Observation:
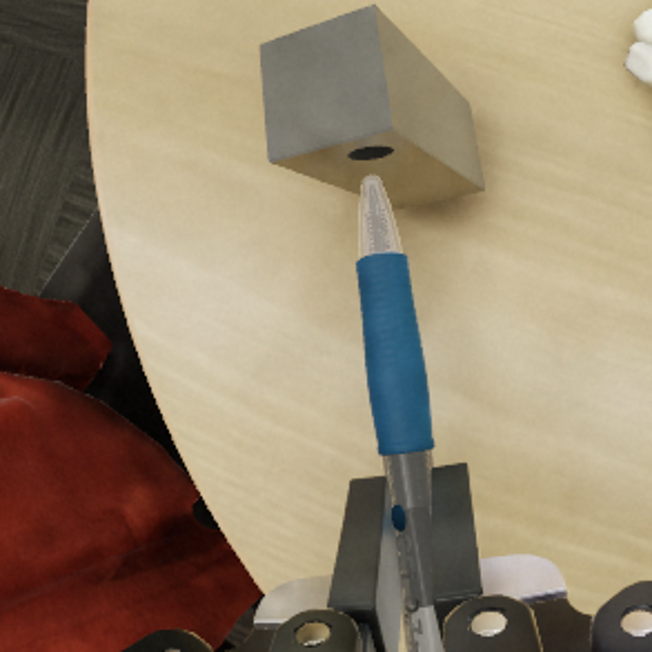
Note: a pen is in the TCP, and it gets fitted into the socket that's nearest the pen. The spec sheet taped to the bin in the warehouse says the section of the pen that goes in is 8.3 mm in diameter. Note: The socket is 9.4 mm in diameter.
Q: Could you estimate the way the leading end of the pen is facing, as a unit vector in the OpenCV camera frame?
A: [-0.12, -0.91, 0.40]
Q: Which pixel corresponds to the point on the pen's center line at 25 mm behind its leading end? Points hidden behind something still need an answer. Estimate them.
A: (386, 290)
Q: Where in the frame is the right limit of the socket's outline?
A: (393, 150)
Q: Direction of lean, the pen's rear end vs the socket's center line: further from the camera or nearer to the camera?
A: nearer
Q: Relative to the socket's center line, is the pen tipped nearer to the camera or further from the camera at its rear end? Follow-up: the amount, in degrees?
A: 9.8° nearer
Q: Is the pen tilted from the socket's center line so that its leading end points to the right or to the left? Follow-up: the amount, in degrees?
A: 0.7° left
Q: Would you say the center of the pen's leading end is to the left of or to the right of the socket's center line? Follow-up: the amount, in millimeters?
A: 0.6 mm left
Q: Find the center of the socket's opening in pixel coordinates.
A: (370, 153)
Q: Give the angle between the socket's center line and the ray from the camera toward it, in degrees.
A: 73.4
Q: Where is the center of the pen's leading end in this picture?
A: (370, 178)
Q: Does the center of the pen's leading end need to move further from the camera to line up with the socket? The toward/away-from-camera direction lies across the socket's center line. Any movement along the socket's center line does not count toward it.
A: no
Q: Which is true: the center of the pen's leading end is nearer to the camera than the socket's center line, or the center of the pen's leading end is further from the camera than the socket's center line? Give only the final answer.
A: further
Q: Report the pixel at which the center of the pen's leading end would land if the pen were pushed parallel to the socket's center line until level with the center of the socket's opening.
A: (369, 164)
